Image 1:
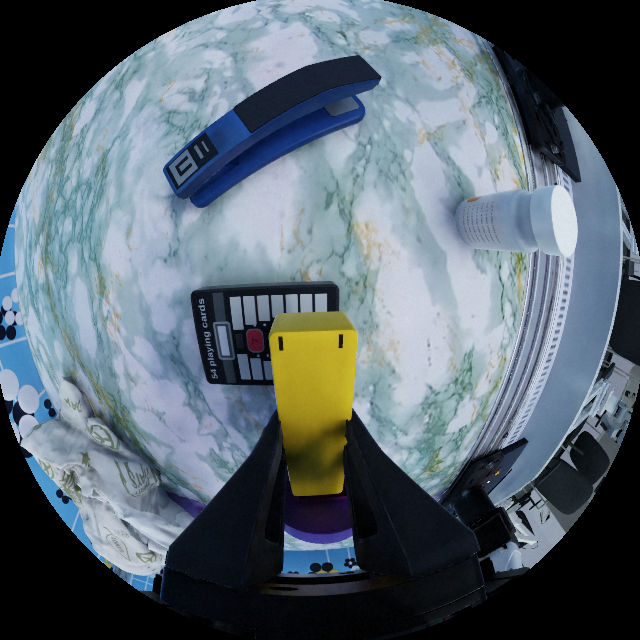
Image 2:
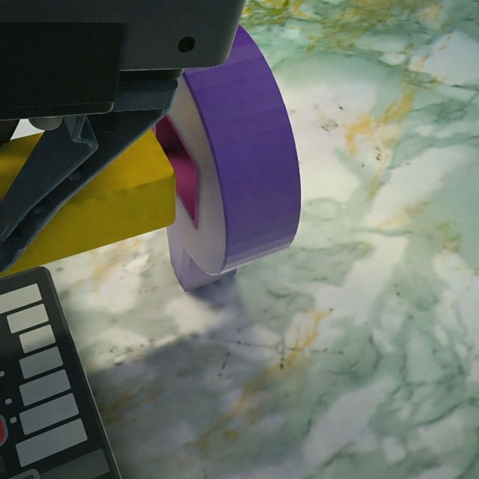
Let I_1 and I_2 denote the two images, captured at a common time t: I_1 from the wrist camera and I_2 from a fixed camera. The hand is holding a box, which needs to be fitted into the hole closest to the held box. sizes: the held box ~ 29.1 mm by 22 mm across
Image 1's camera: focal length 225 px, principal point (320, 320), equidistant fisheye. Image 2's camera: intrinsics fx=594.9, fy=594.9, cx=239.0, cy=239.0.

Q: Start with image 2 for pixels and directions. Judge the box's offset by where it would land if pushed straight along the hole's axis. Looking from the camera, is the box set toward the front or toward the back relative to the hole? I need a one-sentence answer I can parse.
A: It is set toward the front.
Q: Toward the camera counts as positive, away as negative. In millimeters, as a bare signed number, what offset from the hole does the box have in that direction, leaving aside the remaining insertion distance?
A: 5
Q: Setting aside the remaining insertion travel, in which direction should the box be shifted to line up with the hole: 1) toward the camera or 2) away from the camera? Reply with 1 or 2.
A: 2
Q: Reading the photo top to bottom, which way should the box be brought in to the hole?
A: Toward the top
